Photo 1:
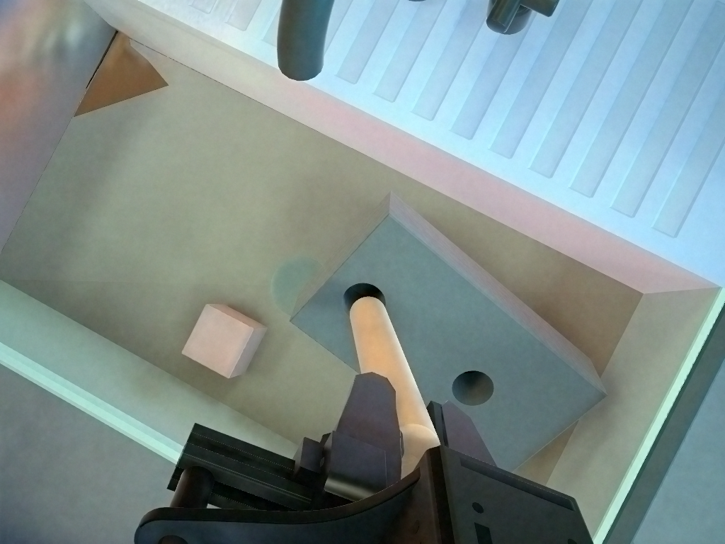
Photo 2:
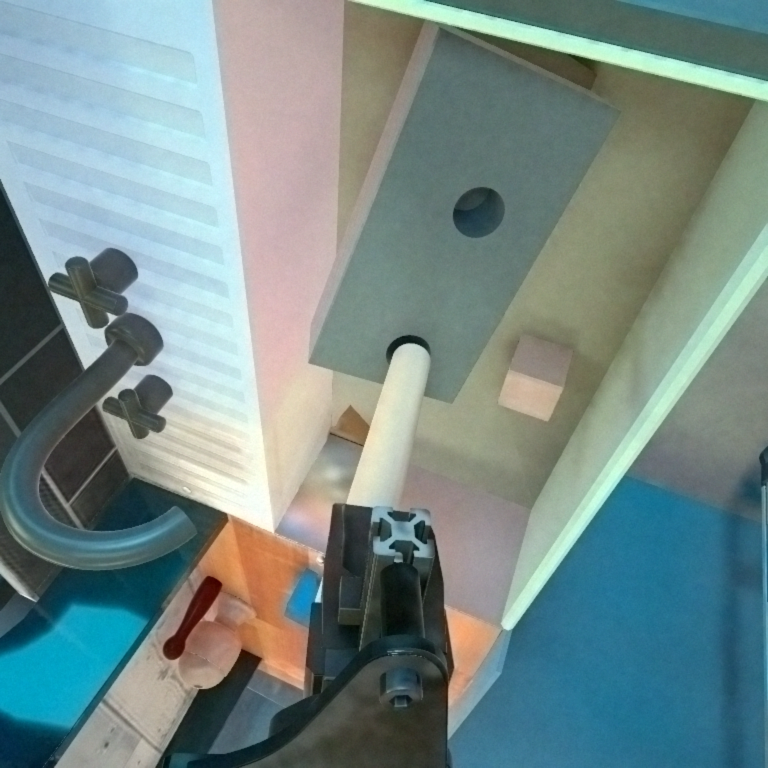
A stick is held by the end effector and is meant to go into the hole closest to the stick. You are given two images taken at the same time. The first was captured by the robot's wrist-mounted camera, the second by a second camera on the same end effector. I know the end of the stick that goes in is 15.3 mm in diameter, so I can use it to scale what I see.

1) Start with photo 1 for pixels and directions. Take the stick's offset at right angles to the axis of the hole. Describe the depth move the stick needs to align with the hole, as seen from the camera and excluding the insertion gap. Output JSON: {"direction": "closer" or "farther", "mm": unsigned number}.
{"direction": "closer", "mm": 1.1}

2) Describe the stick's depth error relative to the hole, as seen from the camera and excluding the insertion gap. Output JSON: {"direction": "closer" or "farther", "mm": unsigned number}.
{"direction": "farther", "mm": 1.1}

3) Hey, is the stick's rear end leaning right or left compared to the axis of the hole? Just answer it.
right

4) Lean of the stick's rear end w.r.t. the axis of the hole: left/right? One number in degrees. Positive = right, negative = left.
7

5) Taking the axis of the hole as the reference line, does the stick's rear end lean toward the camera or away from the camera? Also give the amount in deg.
toward, 12°
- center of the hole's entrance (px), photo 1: [363, 302]
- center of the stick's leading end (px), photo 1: [367, 313]
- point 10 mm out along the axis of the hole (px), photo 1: [362, 313]
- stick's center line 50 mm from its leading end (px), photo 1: [381, 356]
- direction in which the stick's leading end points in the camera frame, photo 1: [-0.09, -0.22, 0.97]
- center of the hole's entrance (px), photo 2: [408, 354]
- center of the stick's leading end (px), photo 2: [411, 359]
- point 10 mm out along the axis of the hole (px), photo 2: [410, 368]
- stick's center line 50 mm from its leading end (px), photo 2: [391, 436]
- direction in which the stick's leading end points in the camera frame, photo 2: [0.17, -0.53, 0.83]
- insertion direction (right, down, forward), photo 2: [-0.06, -0.60, 0.80]
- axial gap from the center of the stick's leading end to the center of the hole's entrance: 7.4 mm
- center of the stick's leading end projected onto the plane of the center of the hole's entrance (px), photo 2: [409, 349]
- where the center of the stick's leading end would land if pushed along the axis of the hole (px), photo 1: [368, 305]
